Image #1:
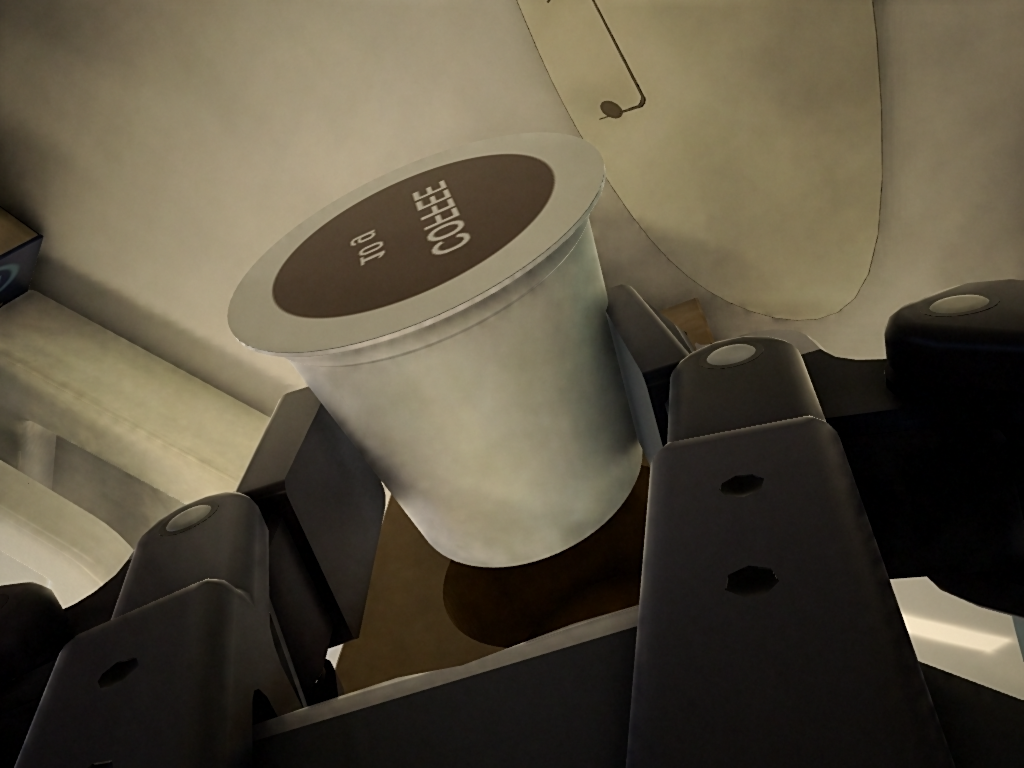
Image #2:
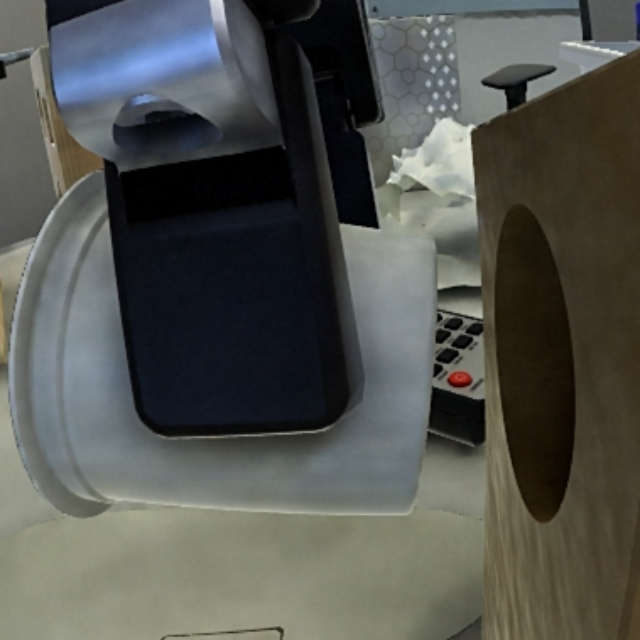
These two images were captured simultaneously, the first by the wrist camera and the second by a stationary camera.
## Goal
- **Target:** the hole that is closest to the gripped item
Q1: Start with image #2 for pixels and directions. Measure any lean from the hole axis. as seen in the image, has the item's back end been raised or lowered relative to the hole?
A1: it's been raised.
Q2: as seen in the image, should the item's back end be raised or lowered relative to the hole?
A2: it should be lowered.
